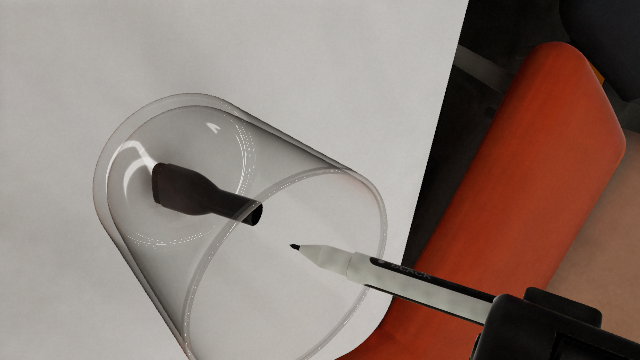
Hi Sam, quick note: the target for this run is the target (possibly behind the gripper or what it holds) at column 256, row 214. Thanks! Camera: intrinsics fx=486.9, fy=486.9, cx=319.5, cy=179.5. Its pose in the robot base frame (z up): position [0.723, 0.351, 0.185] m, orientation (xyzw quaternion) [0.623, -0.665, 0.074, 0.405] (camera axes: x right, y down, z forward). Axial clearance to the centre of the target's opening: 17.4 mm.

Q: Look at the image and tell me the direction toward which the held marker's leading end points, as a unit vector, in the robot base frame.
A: [-0.03, 0.43, -0.90]
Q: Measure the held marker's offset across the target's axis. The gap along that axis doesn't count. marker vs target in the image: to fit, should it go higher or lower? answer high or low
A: high
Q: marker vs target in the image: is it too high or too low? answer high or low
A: low
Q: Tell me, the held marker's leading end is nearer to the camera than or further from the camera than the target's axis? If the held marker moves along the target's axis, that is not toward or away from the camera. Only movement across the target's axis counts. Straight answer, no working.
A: Nearer
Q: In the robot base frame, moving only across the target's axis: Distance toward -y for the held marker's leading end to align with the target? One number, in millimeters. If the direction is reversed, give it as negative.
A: 5.7
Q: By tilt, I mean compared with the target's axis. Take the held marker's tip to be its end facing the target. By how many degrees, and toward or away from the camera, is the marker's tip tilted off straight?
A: 3.8 degrees, away from the camera.
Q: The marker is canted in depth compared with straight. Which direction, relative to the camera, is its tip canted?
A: Away from the camera
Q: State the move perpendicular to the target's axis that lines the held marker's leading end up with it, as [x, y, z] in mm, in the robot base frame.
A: [4.5, -5.7, -3.1]
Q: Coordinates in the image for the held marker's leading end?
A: (288, 244)
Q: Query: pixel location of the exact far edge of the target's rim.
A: (260, 215)
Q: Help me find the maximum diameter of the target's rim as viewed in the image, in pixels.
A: 22 px
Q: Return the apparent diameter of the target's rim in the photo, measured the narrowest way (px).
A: 9 px
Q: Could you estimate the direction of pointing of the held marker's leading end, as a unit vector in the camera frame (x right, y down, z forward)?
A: [-0.90, -0.24, 0.35]
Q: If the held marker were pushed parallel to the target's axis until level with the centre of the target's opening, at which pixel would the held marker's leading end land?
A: (248, 231)
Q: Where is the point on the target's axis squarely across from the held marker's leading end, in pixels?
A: (296, 226)
